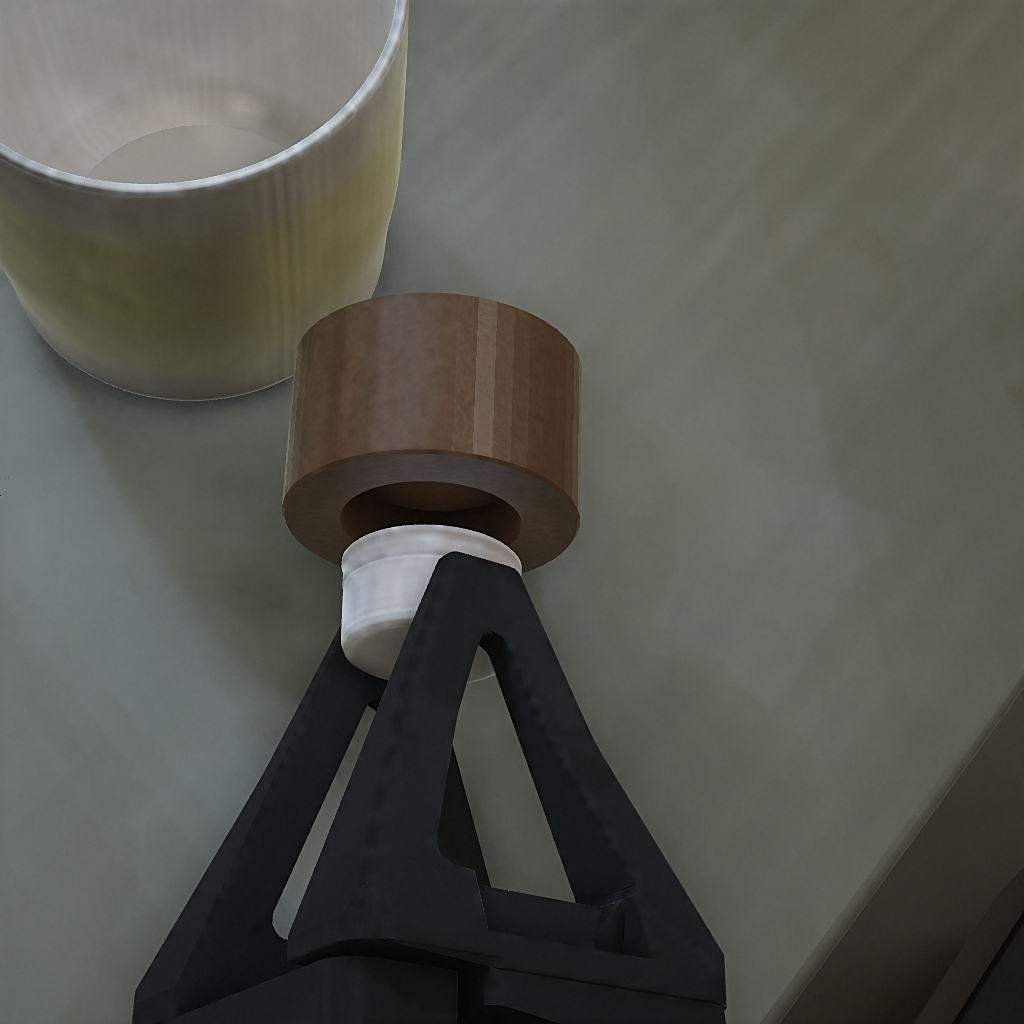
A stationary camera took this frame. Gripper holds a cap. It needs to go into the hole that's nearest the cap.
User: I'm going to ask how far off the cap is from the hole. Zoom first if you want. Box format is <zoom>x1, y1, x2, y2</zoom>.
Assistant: <zoom>220, 310, 530, 620</zoom>
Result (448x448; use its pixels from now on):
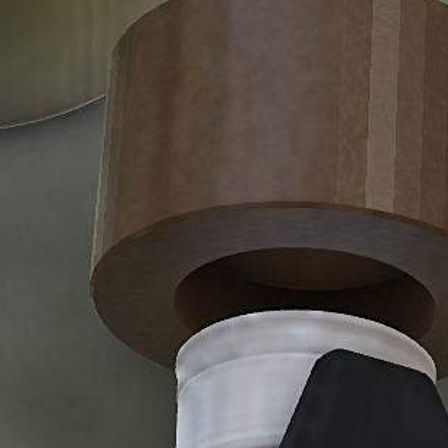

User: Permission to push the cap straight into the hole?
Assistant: No. Move the cap 0.5 mm to the left. Then guide it straight in.
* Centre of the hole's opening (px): (305, 308)
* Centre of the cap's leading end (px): (306, 366)
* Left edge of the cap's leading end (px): (176, 360)
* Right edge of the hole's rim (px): (436, 314)
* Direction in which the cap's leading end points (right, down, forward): [0.03, -0.89, 0.45]
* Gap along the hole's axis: 8.0 mm
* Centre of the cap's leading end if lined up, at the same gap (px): (302, 367)
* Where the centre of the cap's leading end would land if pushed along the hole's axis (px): (309, 307)
